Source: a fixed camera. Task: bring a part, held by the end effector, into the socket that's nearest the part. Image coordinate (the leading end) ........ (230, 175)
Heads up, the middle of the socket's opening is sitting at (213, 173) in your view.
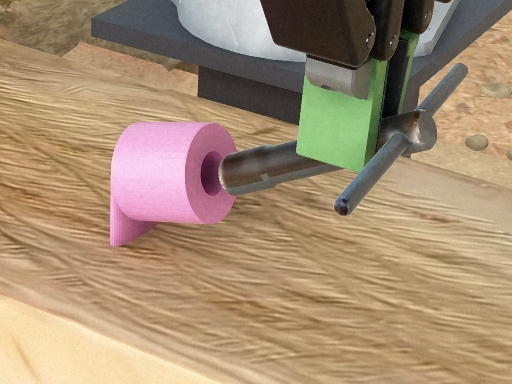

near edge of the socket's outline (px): (200, 173)
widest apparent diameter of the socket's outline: 45 px
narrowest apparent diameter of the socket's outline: 25 px
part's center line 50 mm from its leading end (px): (353, 146)
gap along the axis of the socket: 8 mm
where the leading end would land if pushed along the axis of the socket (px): (210, 175)
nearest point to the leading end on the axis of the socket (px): (233, 174)
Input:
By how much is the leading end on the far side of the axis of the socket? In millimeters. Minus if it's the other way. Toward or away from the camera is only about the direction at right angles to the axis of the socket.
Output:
-2
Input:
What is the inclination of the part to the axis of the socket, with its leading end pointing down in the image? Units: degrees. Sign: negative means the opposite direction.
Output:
12
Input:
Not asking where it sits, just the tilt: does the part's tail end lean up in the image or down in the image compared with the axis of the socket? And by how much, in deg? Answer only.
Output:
up, 12 degrees
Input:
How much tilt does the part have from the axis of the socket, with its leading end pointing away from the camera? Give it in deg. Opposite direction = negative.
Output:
6
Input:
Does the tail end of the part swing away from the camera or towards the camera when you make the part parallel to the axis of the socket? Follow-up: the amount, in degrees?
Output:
away, 6 degrees
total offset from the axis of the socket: 2 mm
